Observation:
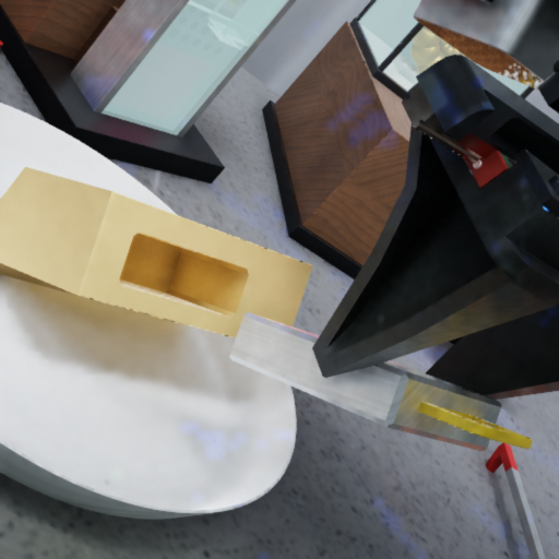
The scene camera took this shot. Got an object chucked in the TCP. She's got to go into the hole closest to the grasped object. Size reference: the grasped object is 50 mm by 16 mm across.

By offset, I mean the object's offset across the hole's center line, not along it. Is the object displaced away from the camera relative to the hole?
Yes
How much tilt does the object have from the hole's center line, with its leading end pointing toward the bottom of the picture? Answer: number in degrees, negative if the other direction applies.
-0.4
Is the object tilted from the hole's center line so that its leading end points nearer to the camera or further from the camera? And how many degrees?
1.1° further
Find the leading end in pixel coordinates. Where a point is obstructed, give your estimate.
(286, 350)
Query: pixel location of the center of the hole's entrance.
(187, 276)
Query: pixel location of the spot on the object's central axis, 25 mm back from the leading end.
(339, 371)
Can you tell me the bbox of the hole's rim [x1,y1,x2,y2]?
[117, 230, 250, 318]
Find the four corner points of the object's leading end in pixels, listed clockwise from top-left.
(242, 310), (342, 343), (327, 386), (225, 357)
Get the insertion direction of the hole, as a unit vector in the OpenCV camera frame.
[-0.67, -0.22, 0.71]
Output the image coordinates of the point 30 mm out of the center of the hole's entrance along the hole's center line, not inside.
(247, 297)
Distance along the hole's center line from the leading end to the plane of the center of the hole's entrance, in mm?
21.9 mm
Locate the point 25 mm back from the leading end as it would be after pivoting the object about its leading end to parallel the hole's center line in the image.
(340, 370)
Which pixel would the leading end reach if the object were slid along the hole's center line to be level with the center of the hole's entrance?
(243, 333)
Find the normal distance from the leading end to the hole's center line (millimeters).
34.8
